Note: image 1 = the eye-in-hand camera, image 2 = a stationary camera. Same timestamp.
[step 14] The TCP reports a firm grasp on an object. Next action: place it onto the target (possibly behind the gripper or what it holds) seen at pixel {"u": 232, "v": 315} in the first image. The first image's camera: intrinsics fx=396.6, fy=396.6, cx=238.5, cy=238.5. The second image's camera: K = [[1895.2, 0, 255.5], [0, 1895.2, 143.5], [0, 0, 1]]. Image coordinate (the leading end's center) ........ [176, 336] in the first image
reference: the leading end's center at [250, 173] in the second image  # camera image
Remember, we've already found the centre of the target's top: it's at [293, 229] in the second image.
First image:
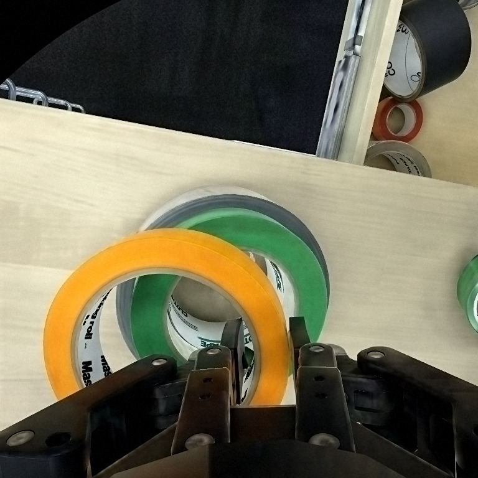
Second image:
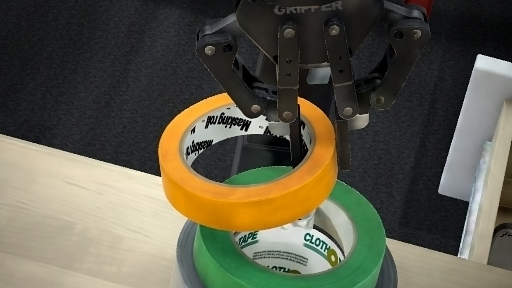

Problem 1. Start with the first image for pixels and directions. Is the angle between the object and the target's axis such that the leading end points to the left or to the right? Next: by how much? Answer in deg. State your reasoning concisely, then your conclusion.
Leading end at [176, 336]
10 mm back along its center line: [171, 346]
If it were straight, that would be at [176, 346]
The difference has a component of 4.8 px to the left
At about 2.23 px/mm, that's 4.8 / 2.23 = 2.2 mm
Its rear end leans asin(2.2 / 10) = 13° that way, so its leading end points to the right
=> 13 degrees right
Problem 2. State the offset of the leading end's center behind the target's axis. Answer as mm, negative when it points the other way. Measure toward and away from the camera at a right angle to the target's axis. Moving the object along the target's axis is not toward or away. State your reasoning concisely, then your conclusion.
The first image: leading end at [176, 336], target at [232, 315]
The second image: leading end at [250, 173], target at [293, 229]
Let g be the gap along the axis, d the offset away from the first image's camera, and s the offset to the right in the first image
s ≈ -30.9 mm
In the first image it looks 0.2 mm out along the axis: 0.44 g + 0.89 d + 0.13 s = 0.2
In the second image it looks 26.9 mm out along the axis: 0.73 g - 0.66 d + 0.19 s = 26.9
Solving: g = 34.0 mm, d = -12.1 mm
=> -12.1
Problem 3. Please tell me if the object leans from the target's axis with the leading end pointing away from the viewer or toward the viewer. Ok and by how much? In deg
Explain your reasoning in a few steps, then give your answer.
Leading end at [176, 336]
10 mm back along its center line: [171, 346]
If it were straight, that would be at [176, 346]
The difference has a component of 1.4 px toward the viewer
At about 1.97 px/mm, that's 1.4 / 1.97 = 0.7 mm
Its rear end leans asin(0.7 / 10) = 4° that way, so its leading end points away from the viewer
=> 4 degrees away
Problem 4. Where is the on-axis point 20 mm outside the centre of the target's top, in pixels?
[238, 331]
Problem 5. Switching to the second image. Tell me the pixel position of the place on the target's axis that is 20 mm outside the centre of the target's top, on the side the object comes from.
[298, 206]
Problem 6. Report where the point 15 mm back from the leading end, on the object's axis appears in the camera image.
[248, 154]
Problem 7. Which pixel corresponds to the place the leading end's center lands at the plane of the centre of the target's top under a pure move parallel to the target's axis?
[241, 214]
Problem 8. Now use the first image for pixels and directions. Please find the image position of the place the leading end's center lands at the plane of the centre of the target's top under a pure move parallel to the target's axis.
[175, 307]
